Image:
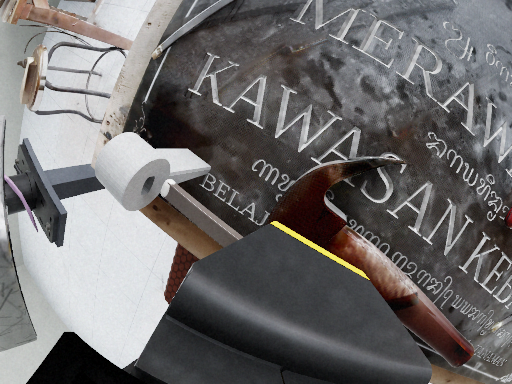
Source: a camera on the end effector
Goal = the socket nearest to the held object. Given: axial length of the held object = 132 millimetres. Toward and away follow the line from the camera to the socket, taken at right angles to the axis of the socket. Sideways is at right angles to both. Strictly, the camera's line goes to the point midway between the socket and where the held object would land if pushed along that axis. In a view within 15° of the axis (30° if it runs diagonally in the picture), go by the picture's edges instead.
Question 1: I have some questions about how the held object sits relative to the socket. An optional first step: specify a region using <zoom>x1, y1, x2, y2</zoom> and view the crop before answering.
<zoom>120, 150, 220, 250</zoom>
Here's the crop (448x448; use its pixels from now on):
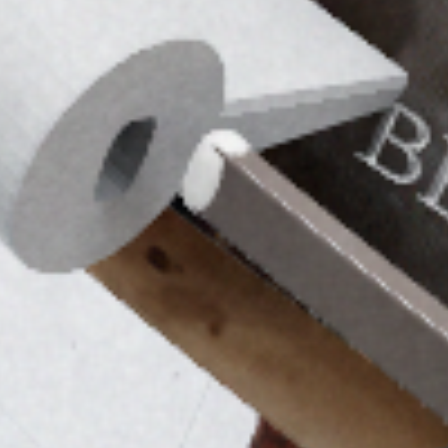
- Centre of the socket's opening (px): (124, 160)
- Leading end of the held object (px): (200, 161)
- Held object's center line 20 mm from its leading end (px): (337, 276)
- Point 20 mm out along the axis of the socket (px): (249, 273)
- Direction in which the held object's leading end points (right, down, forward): [-0.80, -0.58, 0.16]
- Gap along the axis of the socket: 8.5 mm
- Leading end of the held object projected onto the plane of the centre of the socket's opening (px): (148, 115)
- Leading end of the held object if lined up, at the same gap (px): (174, 207)
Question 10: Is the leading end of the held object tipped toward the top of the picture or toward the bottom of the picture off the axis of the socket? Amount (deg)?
0 degrees
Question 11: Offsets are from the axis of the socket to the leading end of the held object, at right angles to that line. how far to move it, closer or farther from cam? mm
farther, 2.5 mm
